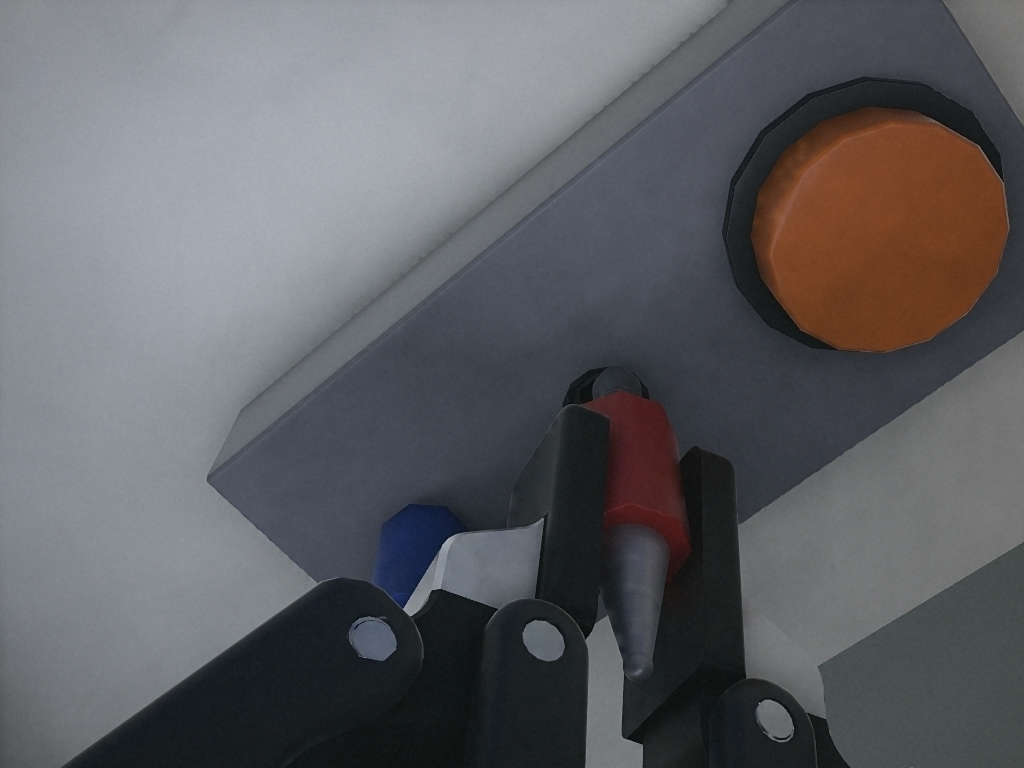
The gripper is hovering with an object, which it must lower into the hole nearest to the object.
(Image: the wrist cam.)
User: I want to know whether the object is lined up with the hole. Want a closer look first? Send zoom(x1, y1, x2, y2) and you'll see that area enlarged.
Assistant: zoom(430, 240, 710, 520)
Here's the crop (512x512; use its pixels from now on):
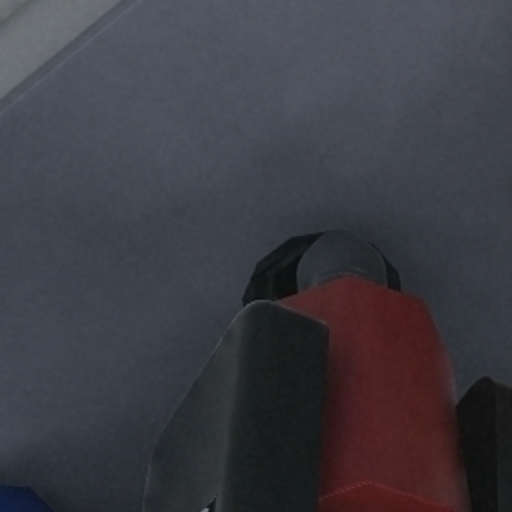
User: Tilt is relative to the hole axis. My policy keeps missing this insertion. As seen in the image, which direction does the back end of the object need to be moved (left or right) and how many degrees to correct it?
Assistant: Right, 5 degrees
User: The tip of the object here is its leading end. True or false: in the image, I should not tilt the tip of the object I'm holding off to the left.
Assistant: False
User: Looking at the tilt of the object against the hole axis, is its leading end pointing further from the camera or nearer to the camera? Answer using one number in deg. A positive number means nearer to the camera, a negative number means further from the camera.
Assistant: 7
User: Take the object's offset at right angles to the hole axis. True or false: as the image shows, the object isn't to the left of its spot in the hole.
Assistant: True
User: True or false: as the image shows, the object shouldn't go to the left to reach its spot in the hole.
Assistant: False
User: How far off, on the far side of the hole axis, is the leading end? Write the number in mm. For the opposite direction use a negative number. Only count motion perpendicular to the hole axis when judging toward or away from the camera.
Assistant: -6.5
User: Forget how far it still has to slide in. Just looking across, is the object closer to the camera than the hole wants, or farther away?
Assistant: closer
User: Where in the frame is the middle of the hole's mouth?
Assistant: (323, 305)
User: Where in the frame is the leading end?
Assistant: (339, 251)
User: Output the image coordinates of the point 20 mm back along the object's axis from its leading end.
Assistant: (349, 373)
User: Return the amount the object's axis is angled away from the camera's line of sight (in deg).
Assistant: 31
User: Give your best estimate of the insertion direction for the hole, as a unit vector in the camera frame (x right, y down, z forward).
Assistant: [-0.01, -0.40, 0.92]
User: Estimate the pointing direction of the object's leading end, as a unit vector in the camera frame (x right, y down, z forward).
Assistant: [0.04, -0.52, 0.86]
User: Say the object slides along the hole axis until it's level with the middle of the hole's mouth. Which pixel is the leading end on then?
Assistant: (336, 238)
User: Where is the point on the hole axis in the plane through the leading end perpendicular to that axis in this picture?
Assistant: (326, 319)
